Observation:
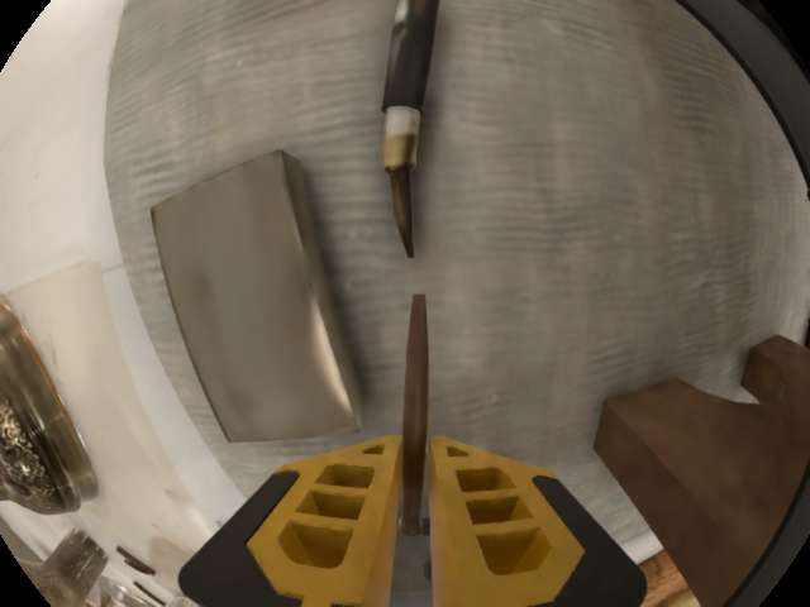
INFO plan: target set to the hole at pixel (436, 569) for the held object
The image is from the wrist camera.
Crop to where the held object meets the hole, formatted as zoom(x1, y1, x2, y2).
zoom(340, 427, 520, 607)
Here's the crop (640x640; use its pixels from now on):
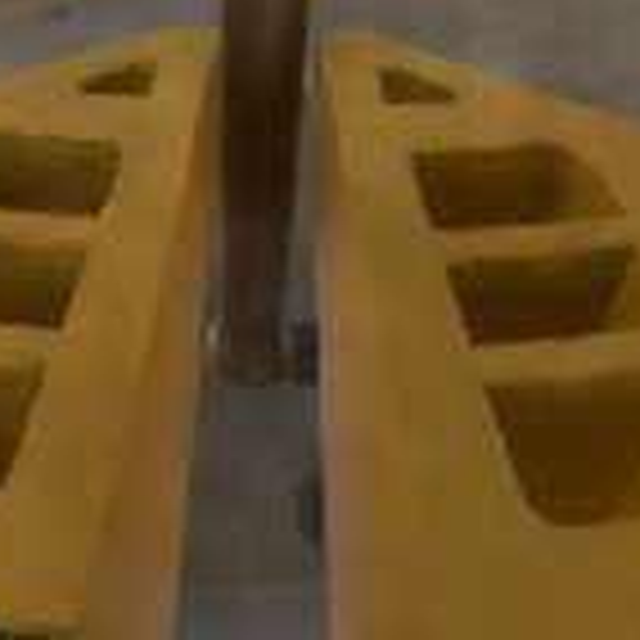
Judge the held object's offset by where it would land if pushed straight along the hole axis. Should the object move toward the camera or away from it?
toward
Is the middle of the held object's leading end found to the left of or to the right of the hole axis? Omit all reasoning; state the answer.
Left
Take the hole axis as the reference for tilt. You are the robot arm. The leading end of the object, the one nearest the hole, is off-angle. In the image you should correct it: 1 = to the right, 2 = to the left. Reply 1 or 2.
1
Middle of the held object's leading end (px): x=249, y=361
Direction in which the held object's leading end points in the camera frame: [-0.01, 0.96, 0.26]
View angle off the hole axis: 28 degrees
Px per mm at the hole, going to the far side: 7.6
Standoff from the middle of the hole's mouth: 17.6 mm
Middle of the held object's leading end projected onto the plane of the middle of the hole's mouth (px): x=255, y=444
